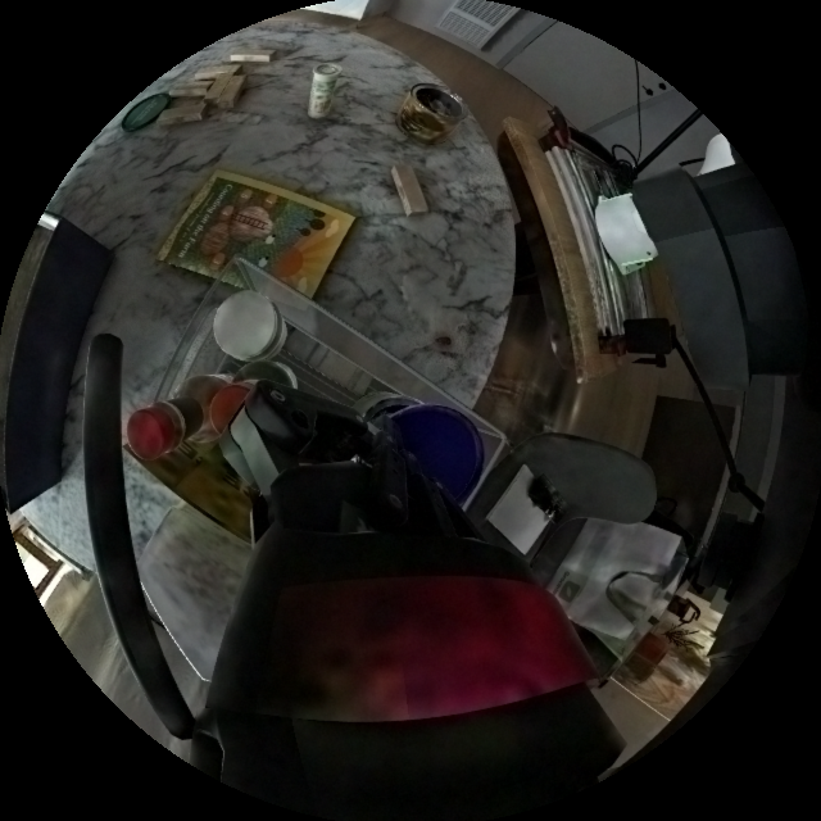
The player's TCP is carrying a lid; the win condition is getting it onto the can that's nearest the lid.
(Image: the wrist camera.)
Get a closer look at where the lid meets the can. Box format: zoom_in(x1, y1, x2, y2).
zoom_in(280, 300, 550, 570)
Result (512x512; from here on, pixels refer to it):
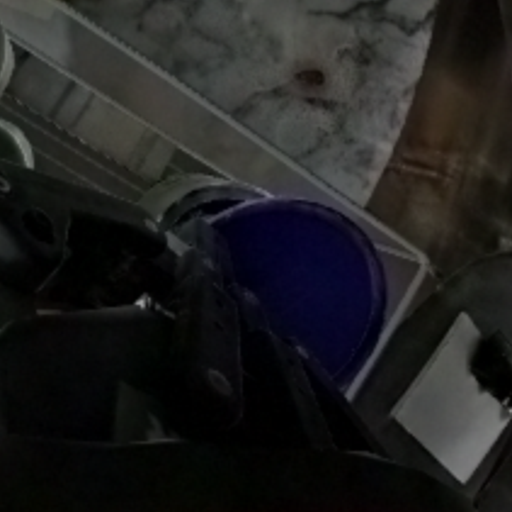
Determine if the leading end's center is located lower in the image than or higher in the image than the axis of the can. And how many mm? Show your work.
Leading end at [270, 311], can at [226, 271]
Gap along the axis ≈ 69.9 mm
Pushed straight on, it lands at [211, 265]
Its miss has a component of 6.8 px toward the top of the picture
Scale that way ≈ 2.02 px/mm
Offset = 6.8 / 2.02 = 3.4 mm
So: Higher, 3.4 mm
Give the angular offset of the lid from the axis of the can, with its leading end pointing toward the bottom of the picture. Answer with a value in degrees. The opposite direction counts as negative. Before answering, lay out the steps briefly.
Leading end at [270, 311]
10 mm back along its center line: [278, 323]
If it were straight, that would be at [282, 320]
The difference has a component of 2.7 px toward the bottom of the picture
At about 2.71 px/mm, that's 2.7 / 2.71 = 1.0 mm
Its back end leans asin(1.0 / 10) = 6° that way, so its leading end points toward the top of the picture
So: -6
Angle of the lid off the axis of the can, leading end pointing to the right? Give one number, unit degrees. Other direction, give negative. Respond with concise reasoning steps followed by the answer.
Leading end at [270, 311]
10 mm back along its center line: [278, 323]
If it were straight, that would be at [282, 320]
The difference has a component of 3.4 px to the left
At about 2.66 px/mm, that's 3.4 / 2.66 = 1.3 mm
Its back end leans asin(1.3 / 10) = 7° that way, so its leading end points to the right
So: 7
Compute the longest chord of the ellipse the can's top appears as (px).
176 px
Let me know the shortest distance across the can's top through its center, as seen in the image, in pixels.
161 px
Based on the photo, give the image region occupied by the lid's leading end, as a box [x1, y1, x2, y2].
[152, 196, 376, 409]
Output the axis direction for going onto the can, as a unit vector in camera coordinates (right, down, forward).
[-0.37, -0.14, 0.92]
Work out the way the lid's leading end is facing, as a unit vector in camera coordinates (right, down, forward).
[-0.24, -0.25, 0.94]
